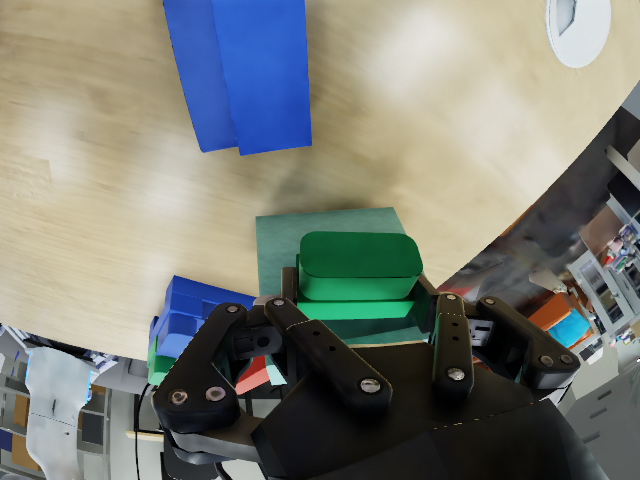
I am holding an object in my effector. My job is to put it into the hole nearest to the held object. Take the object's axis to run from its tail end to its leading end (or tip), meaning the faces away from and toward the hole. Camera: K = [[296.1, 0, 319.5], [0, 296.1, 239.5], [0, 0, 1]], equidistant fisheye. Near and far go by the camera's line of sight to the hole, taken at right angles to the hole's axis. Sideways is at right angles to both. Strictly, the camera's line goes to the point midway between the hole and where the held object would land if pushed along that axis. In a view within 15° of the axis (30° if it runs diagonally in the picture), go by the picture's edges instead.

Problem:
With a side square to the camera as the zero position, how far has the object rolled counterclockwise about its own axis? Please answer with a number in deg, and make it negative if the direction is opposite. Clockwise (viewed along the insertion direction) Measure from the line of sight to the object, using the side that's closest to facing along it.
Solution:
21
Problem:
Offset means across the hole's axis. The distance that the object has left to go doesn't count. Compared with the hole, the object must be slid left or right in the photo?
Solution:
Right
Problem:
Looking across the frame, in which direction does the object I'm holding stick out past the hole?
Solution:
To the left.
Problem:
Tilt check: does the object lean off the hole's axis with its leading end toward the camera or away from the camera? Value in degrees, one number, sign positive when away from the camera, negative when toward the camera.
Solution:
0
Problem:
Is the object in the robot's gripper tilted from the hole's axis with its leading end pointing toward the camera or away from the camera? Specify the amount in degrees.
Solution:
0°
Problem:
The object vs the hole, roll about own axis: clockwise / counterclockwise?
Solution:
Clockwise
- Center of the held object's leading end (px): [349, 295]
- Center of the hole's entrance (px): [371, 308]
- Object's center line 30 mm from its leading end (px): [359, 265]
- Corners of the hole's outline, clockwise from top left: [312, 291], [410, 278], [428, 323], [322, 342]
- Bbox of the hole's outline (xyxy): [312, 278, 428, 342]
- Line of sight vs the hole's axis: 31°
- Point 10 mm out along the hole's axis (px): [374, 300]
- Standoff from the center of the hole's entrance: 10 mm
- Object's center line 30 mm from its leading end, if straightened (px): [358, 264]
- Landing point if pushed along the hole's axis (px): [347, 303]
